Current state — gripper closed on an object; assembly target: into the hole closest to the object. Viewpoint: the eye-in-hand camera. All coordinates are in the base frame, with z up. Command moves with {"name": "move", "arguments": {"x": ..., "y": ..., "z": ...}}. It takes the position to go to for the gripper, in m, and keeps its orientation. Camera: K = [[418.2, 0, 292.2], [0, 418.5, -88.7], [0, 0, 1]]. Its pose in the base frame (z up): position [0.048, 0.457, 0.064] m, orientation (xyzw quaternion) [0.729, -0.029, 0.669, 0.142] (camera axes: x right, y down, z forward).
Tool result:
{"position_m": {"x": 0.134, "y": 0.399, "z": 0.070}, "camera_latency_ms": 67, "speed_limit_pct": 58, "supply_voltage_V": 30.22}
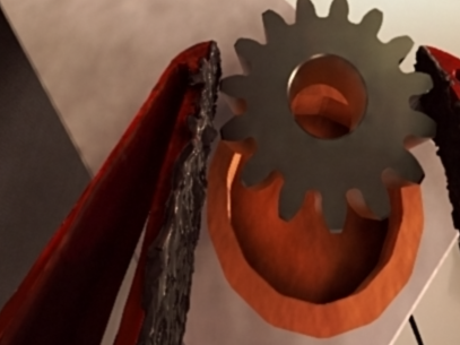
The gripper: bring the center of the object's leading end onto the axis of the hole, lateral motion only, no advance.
{"name": "move", "arguments": {"x": 0.125, "y": 0.393, "z": 0.072}}
